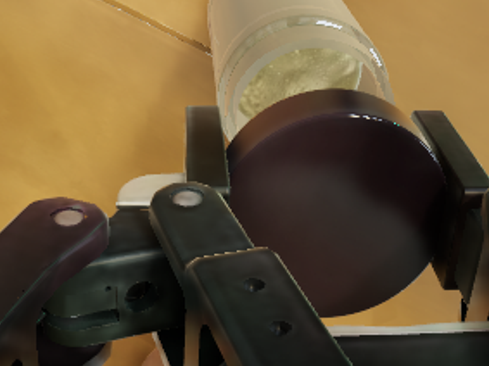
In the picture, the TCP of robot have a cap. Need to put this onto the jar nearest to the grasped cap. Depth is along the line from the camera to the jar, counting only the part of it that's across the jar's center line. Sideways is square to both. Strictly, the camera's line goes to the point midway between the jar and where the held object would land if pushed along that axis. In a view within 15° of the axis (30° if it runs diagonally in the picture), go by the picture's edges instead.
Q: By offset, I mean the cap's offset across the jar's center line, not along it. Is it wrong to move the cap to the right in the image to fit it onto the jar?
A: No
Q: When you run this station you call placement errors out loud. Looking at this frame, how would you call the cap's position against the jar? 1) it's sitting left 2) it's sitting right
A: 1
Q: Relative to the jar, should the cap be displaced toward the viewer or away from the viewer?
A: Toward the viewer
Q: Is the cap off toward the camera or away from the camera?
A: away from the camera
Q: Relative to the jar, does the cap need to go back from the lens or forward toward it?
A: Forward toward the lens, 2.7 mm.
